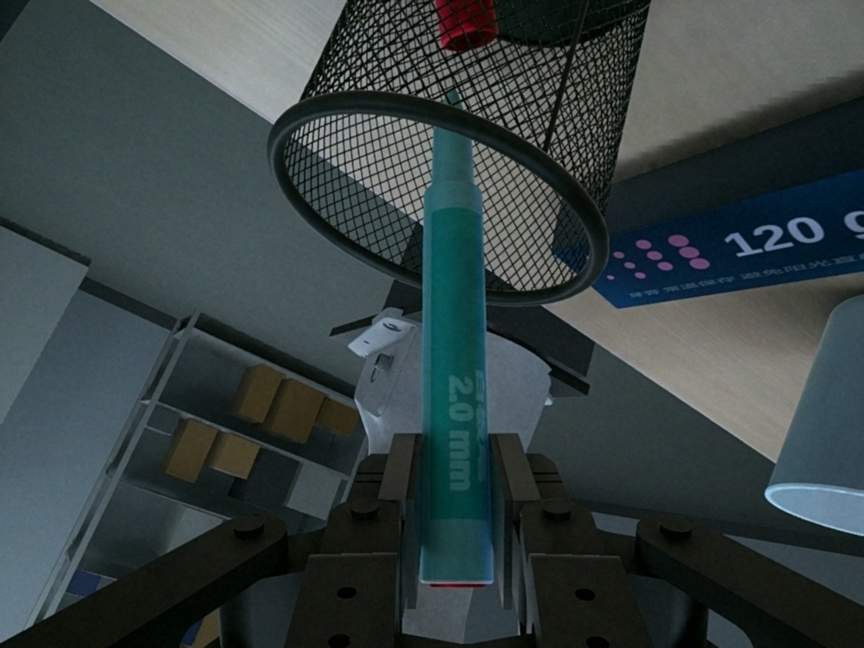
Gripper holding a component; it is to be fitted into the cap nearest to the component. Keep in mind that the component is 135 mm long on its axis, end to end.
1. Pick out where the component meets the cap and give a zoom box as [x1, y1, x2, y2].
[380, 0, 560, 180]
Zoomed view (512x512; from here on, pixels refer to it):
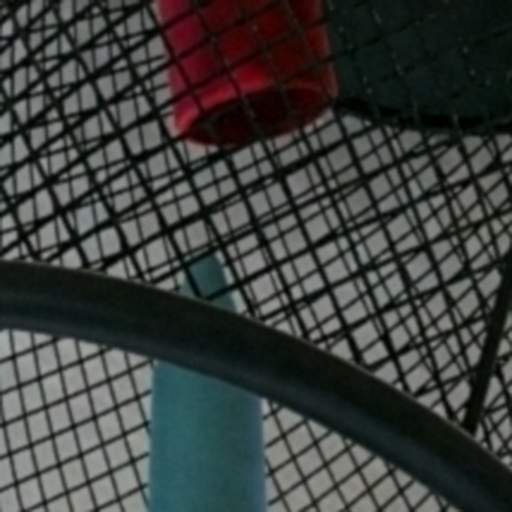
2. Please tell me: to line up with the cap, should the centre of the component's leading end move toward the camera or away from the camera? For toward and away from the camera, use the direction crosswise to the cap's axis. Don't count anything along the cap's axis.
Toward
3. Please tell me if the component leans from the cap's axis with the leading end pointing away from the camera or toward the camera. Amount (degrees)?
25.3° away
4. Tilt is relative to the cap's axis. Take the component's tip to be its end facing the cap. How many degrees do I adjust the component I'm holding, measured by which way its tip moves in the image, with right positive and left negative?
-7.0°
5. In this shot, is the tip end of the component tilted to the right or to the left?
It's tilted to the right.
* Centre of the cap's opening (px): [256, 117]
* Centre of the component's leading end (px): [204, 260]
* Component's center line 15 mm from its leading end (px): [206, 381]
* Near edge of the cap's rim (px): [253, 91]
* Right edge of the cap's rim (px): [325, 102]
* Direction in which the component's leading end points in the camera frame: [0.00, -0.93, 0.36]
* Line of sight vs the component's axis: 49.5°
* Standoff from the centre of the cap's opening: 11.6 mm
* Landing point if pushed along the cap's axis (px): [185, 146]
